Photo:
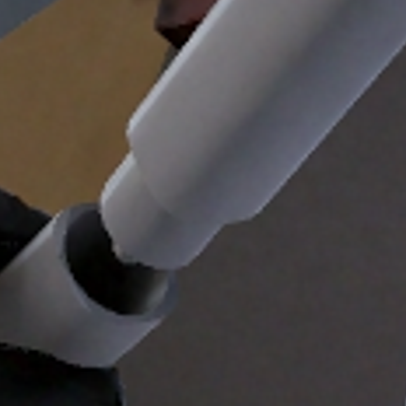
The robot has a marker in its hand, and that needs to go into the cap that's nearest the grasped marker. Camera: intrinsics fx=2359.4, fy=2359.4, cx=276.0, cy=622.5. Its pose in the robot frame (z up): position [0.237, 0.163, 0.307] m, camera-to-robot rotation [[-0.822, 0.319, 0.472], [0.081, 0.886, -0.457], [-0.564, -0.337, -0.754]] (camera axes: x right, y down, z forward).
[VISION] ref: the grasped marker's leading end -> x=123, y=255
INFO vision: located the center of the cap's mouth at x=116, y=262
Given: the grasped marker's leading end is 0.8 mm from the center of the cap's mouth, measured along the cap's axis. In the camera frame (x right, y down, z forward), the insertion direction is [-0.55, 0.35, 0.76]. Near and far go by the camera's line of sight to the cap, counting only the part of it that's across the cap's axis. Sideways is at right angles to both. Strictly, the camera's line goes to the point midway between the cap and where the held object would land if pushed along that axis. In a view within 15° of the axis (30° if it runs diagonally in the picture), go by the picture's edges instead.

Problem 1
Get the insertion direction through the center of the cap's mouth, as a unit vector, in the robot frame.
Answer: [0.92, -0.08, -0.38]
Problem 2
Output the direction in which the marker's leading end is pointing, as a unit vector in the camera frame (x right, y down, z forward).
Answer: [-0.47, 0.40, 0.79]
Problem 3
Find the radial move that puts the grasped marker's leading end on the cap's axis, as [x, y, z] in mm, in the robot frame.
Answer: [0.1, 0.3, 0.2]
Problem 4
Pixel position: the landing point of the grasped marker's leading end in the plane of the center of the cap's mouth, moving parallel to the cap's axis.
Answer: x=118, y=260
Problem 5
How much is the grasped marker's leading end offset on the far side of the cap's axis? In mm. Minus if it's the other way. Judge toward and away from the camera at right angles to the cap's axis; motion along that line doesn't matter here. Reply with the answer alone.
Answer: 0
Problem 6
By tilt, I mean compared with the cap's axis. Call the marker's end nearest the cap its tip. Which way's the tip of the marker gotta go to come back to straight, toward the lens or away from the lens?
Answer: Toward
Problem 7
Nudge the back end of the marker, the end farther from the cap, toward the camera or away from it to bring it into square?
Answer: Away from it
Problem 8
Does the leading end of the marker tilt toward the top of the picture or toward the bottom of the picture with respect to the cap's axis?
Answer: down
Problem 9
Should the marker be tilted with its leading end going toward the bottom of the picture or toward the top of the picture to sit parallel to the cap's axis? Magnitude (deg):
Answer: up, 5°
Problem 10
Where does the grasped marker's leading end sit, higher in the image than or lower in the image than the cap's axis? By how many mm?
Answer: 0 mm
